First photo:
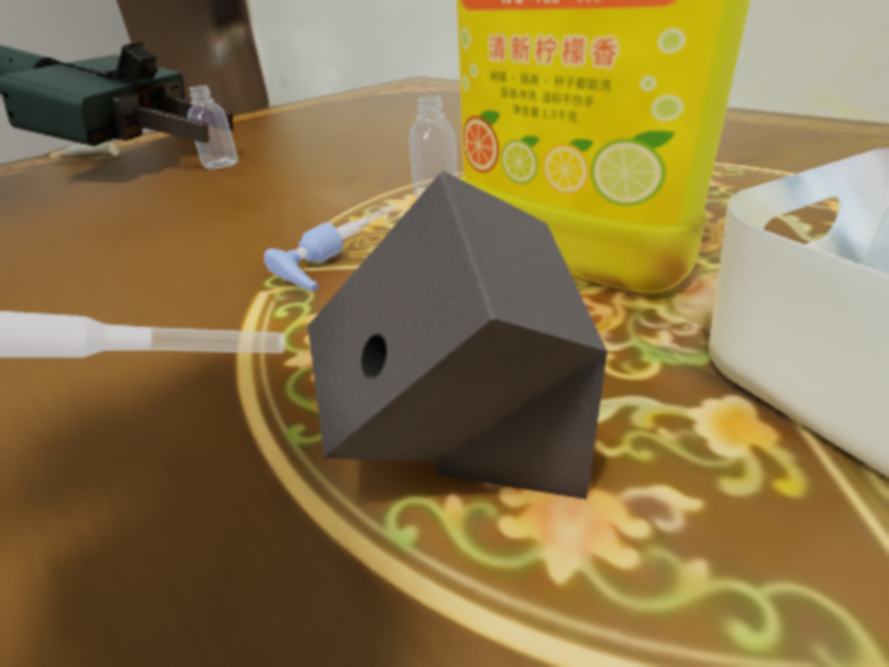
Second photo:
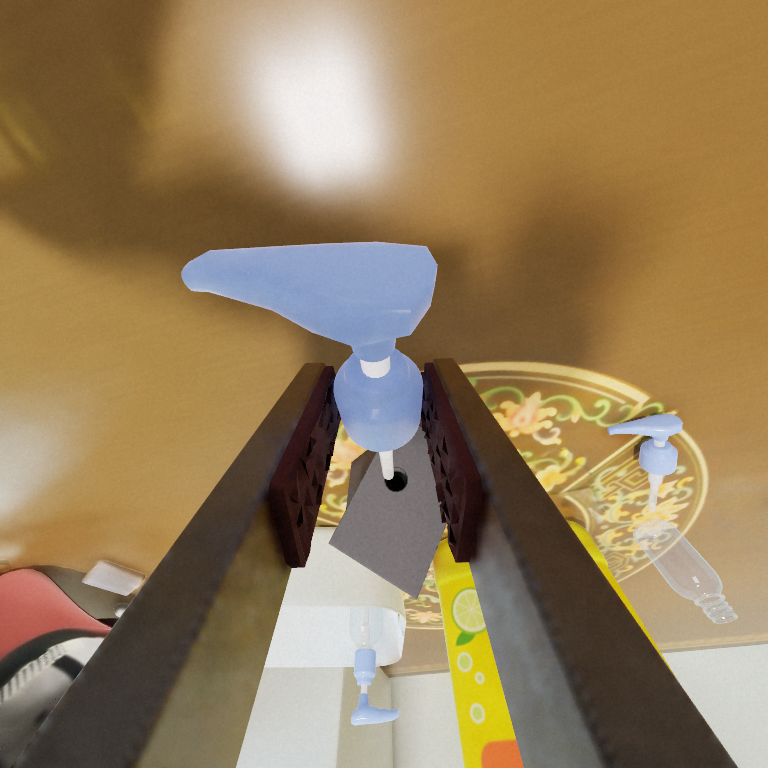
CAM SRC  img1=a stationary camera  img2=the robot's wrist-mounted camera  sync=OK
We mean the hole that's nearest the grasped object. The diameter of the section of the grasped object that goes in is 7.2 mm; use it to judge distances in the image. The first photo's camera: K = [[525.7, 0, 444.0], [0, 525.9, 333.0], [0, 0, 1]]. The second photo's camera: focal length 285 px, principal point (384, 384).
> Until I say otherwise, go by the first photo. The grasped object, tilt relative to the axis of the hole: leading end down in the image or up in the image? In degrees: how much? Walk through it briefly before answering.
Leading end at (281, 343)
30 mm back along its center line: (133, 338)
If it were straight, that would be at (137, 317)
The difference has a component of 22.0 px down in the image
At about 5.07 px/mm, that's 22.0 / 5.07 = 4.3 mm
Its back end leans asin(4.3 / 30) = 8° that way, so its leading end points up in the image
Final answer: Up, 8°

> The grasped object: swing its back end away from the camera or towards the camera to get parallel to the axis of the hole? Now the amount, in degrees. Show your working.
If it were straight, the grasped object would be seen about 67° from end-on
It's seen about 70° from end-on
Its back end leans 70 - 67 = 3° away from the camera, so its leading end points towards the camera
Final answer: Towards, 3°

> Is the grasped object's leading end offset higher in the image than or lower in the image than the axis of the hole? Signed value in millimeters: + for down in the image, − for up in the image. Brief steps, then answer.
Leading end at (281, 343), hole at (373, 356)
Gap along the axis ≈ 27.7 mm
Pushed straight in, it lands at (379, 360)
Its miss has a component of 3.6 px down in the image
Scale that way ≈ 3.72 px/mm
Offset = 3.6 / 3.72 = 1.0 mm
Final answer: 1.0

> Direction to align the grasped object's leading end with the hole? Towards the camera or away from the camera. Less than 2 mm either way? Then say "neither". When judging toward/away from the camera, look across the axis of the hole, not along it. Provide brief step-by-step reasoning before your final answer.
Leading end at (281, 343), hole at (373, 356)
Gap along the axis ≈ 27.7 mm
Pushed straight in, it lands at (379, 360)
Its miss has a component of 6.8 px towards the camera
Scale that way ≈ 2.04 px/mm
Offset = 6.8 / 2.04 = 3.3 mm
Final answer: Away
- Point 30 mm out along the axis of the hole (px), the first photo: (267, 336)
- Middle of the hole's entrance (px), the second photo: (396, 479)
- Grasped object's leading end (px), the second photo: (388, 474)
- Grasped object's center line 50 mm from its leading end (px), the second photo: (383, 426)
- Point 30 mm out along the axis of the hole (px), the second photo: (396, 472)
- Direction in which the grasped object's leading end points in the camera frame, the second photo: [0.04, 0.54, 0.84]
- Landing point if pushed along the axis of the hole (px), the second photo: (389, 480)
